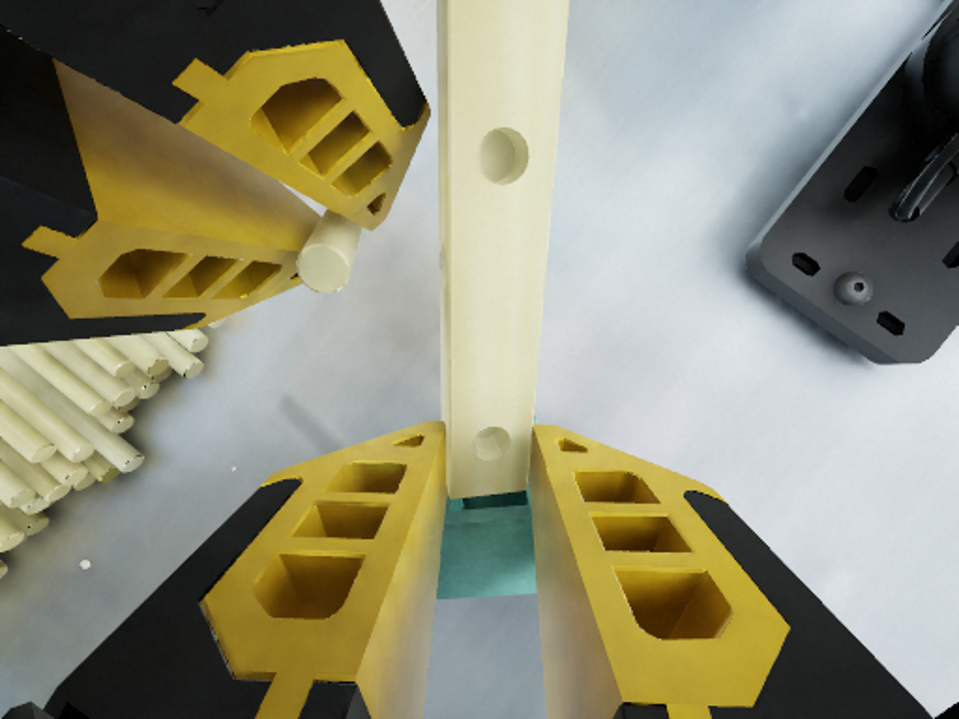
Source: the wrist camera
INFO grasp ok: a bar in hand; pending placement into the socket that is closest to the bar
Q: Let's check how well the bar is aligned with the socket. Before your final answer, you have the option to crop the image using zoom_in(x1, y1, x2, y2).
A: zoom_in(260, 180, 720, 640)
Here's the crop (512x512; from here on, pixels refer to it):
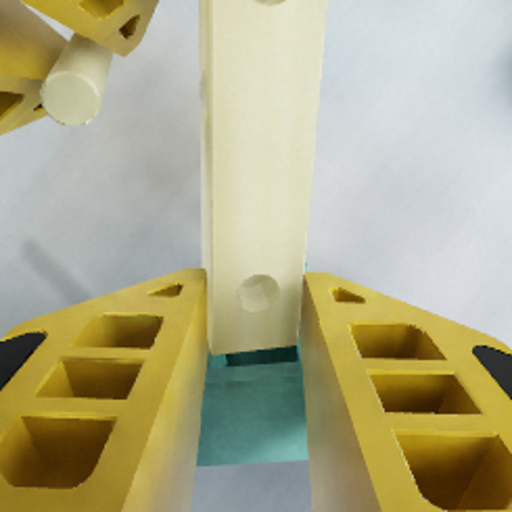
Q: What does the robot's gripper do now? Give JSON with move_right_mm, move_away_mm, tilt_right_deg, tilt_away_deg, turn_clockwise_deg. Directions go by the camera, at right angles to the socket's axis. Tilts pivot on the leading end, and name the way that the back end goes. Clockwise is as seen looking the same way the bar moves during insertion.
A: {"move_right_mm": 1.1, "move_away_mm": 8.7, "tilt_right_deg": -9, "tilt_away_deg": -1, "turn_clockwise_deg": 13}
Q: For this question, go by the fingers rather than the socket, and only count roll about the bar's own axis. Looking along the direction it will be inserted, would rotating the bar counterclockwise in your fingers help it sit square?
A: No
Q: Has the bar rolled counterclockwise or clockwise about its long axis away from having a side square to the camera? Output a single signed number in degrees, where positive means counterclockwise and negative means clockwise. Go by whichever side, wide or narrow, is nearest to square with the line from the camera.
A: 13
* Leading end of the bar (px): [248, 329]
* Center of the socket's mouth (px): [255, 340]
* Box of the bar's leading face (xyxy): [202, 305, 298, 356]
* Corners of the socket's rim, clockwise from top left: [216, 321], [294, 314], [298, 361], [211, 368]
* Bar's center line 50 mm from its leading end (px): [256, 84]
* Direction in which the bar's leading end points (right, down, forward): [-0.02, 0.91, 0.41]
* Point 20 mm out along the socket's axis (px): [243, 268]
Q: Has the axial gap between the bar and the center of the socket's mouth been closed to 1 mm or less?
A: No
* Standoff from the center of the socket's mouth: 10.9 mm
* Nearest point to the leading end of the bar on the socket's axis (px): [249, 302]
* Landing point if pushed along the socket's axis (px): [254, 368]
